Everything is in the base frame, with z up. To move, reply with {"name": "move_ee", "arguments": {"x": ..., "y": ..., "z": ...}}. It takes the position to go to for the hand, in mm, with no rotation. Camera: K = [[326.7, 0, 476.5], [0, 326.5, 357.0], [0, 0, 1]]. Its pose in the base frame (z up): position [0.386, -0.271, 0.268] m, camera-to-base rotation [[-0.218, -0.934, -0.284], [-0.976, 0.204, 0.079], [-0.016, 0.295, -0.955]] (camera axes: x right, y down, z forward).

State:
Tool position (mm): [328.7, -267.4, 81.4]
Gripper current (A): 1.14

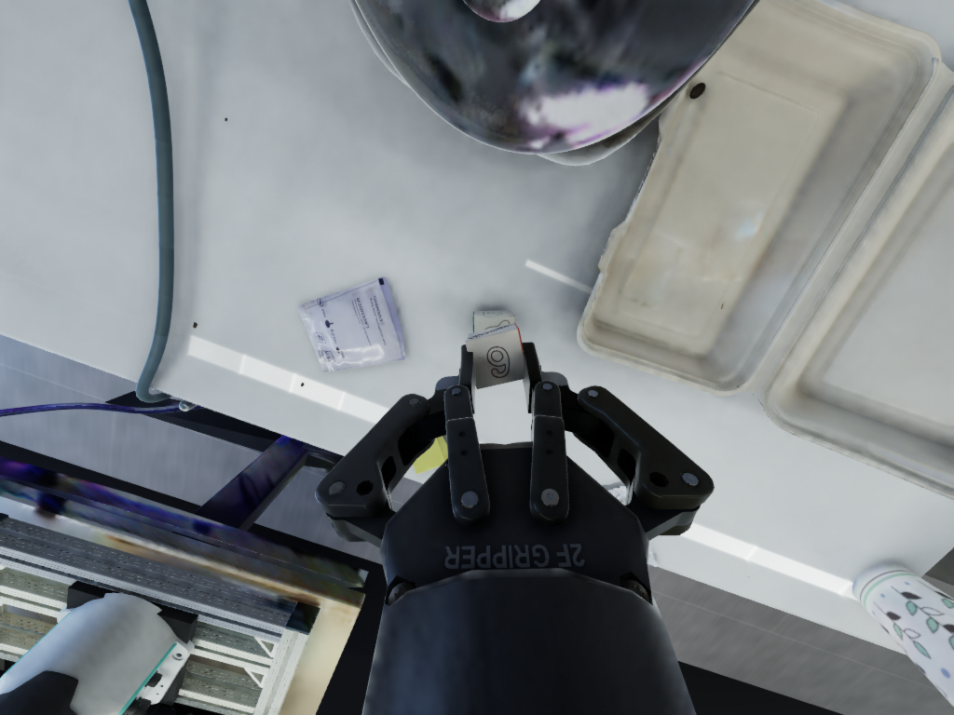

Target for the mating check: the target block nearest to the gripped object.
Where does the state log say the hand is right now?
[328.7, -267.4, 81.4]

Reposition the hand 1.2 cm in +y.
{"name": "move_ee", "arguments": {"x": 328.7, "y": -255.4, "z": 81.4}}

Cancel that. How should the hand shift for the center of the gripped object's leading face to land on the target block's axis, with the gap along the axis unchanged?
{"name": "move_ee", "arguments": {"x": 329.5, "y": -267.3, "z": 81.4}}
